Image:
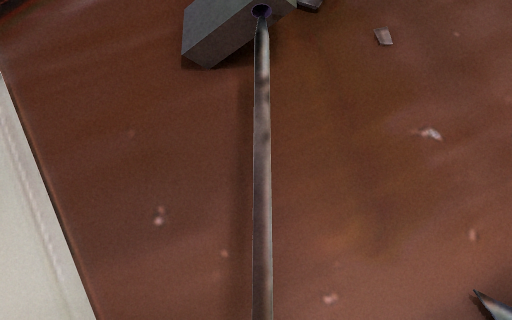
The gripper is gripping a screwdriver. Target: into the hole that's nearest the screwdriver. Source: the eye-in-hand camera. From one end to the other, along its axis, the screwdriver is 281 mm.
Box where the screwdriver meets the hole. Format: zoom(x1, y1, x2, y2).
zoom(210, 0, 320, 110)
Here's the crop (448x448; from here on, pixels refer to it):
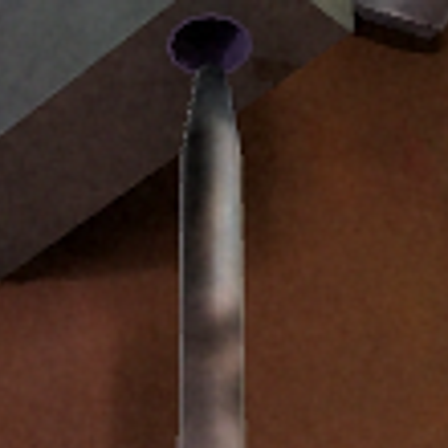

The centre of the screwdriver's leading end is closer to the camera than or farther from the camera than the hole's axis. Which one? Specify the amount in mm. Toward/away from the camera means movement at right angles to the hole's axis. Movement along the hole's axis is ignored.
0 mm

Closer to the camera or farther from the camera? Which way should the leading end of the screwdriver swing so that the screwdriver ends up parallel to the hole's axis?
Closer

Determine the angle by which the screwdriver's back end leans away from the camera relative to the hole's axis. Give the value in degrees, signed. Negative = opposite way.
-5.0
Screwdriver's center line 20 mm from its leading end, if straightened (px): (214, 224)
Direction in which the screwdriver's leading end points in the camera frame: [-0.02, -0.84, 0.55]
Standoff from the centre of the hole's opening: 4 mm
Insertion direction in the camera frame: [-0.02, -0.88, 0.47]
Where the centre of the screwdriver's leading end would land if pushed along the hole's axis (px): (210, 48)
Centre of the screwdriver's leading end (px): (210, 74)

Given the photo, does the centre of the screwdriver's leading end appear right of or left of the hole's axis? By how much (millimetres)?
0 mm
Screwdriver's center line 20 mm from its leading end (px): (215, 212)
